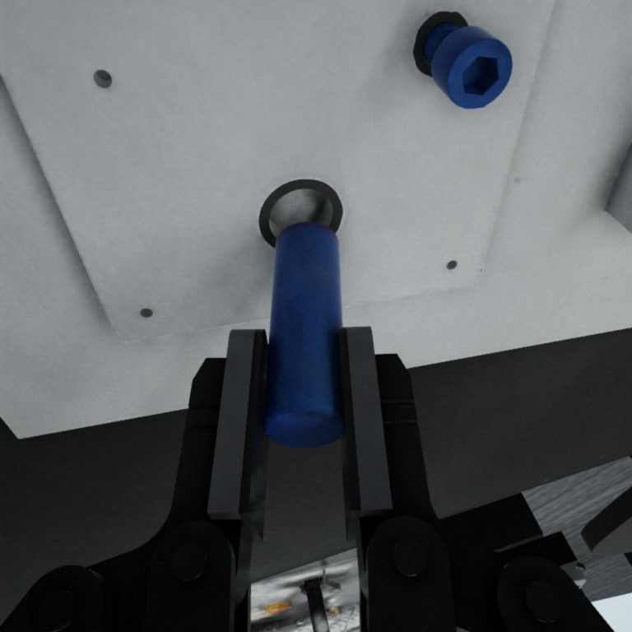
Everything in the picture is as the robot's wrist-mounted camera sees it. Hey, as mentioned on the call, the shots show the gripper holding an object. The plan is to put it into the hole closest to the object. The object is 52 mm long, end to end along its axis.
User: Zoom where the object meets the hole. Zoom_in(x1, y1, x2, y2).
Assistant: zoom_in(120, 80, 480, 440)
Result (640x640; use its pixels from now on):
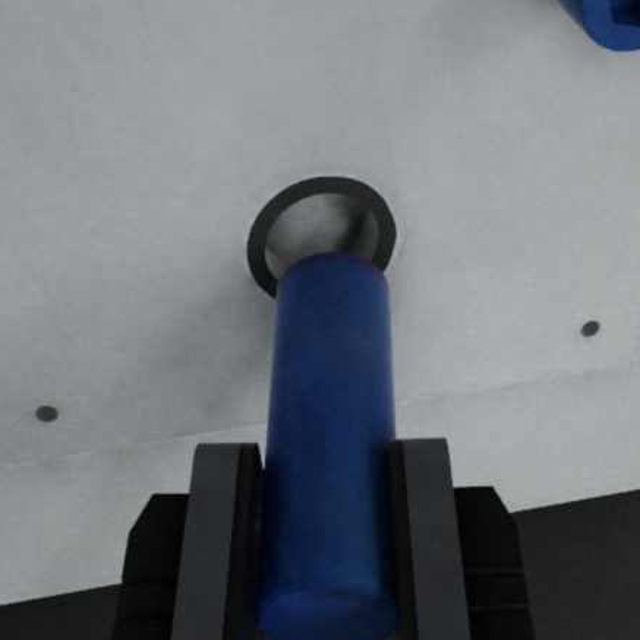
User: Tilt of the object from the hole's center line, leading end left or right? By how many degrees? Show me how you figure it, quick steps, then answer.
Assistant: Leading end at (333, 293)
50 mm back along its center line: (330, 609)
If it were straight, that would be at (427, 574)
The difference has a component of 105.3 px left
At about 9.49 px/mm, that's 105.3 / 9.49 = 11.1 mm
Its tail end leans asin(11.1 / 50) = 13° that way, so its leading end points right
Answer: 13° right
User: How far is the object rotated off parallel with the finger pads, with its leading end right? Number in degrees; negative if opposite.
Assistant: 1
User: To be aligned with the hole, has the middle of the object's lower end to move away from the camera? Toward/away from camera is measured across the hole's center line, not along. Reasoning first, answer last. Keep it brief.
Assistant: Leading end at (333, 293), hole at (323, 246)
Gap along the axis ≈ 5.6 mm
Pushed straight in, it lands at (326, 270)
Its miss has a component of 23.4 px away from the camera
Scale that way ≈ 5.69 px/mm
Offset = 23.4 / 5.69 = 4.1 mm
Answer: No
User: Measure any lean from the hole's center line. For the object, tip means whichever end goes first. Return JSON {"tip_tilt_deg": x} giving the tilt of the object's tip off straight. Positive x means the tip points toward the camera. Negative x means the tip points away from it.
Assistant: {"tip_tilt_deg": 3}
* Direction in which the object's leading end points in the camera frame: [0.00, -0.77, 0.64]
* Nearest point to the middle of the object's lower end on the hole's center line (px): (331, 269)
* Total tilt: 13°
